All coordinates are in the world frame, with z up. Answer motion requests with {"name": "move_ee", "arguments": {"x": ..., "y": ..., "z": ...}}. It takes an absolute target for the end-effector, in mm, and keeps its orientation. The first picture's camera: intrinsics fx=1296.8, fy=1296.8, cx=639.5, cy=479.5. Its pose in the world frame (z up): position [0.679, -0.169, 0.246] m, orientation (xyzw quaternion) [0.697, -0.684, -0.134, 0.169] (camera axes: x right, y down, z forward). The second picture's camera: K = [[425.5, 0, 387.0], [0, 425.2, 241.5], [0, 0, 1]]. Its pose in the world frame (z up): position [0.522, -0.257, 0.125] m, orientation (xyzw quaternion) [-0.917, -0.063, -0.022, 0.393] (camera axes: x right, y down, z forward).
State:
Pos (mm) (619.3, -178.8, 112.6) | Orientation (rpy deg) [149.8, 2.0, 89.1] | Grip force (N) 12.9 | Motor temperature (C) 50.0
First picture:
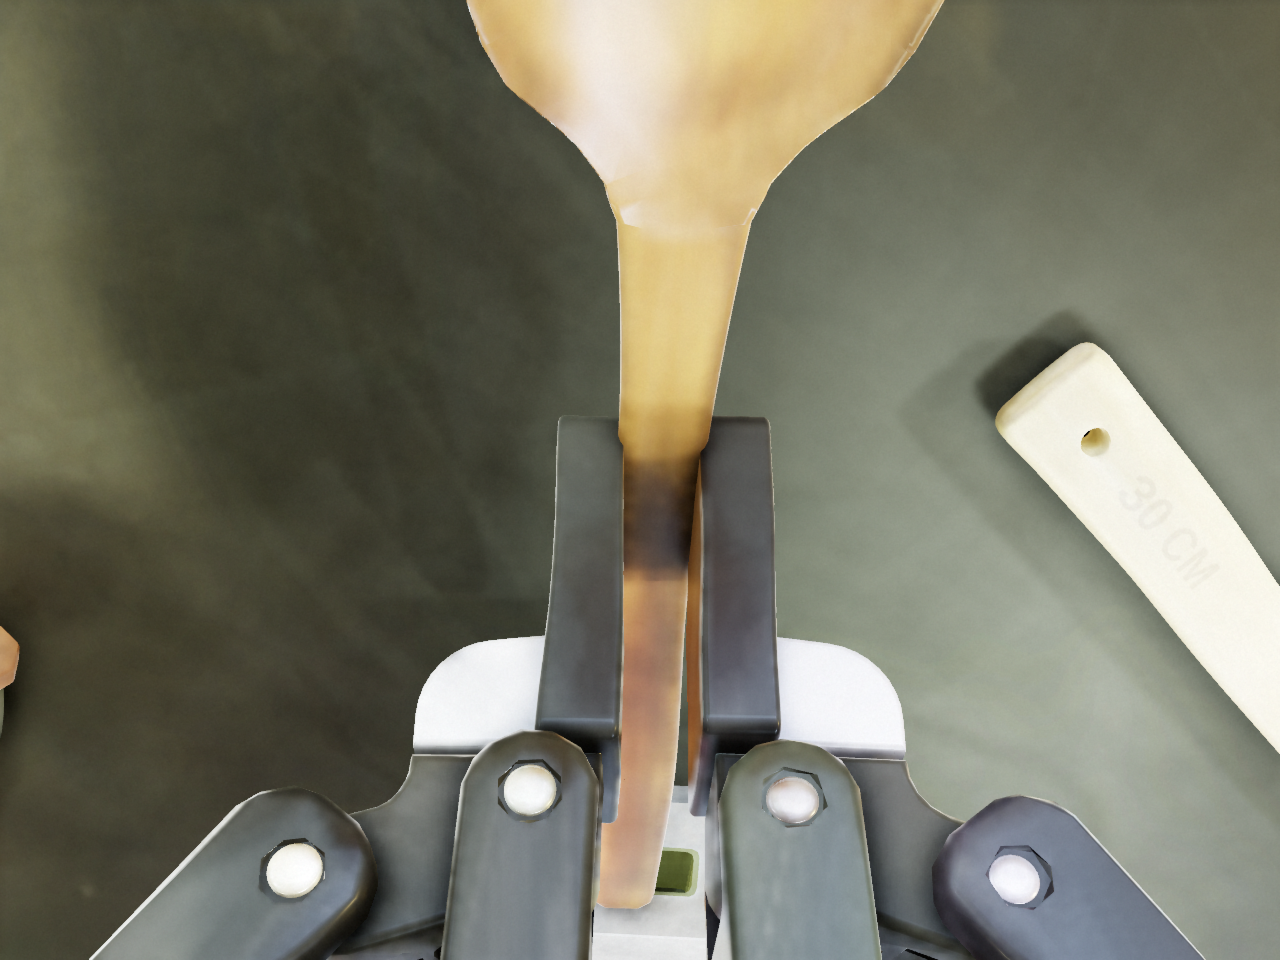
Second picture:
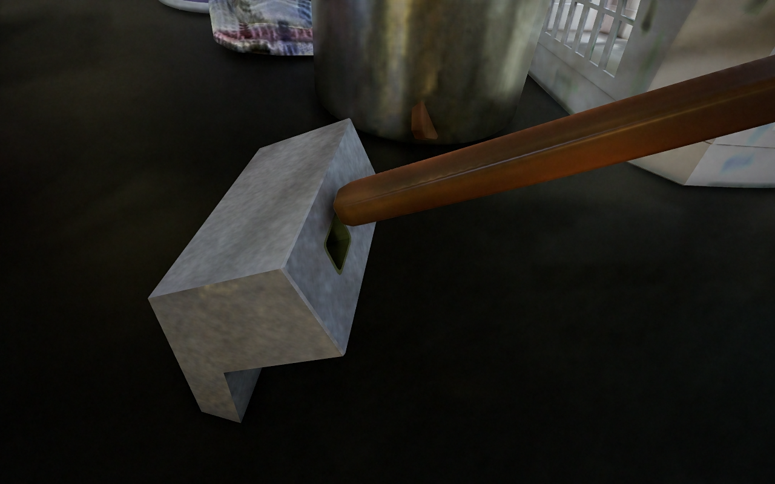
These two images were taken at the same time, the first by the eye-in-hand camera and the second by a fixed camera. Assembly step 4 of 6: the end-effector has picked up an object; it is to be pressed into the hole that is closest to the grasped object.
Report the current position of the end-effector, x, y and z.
(619.3, -178.8, 112.6)

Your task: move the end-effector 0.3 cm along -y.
{"name": "move_ee", "arguments": {"x": 619.3, "y": -181.8, "z": 112.6}}

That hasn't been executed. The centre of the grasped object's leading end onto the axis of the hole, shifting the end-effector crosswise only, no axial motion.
{"name": "move_ee", "arguments": {"x": 621.5, "y": -185.8, "z": 108.3}}
